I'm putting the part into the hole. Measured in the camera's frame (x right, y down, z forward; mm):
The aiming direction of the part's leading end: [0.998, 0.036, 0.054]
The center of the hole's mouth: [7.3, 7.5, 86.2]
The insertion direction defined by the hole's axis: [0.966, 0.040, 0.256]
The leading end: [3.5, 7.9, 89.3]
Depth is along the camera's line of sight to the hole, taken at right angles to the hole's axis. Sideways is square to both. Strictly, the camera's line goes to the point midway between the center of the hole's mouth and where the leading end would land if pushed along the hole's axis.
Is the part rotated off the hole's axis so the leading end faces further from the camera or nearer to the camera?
nearer

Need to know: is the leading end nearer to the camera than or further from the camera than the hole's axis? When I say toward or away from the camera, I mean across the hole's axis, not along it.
further

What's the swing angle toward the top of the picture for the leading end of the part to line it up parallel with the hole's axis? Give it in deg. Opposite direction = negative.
1
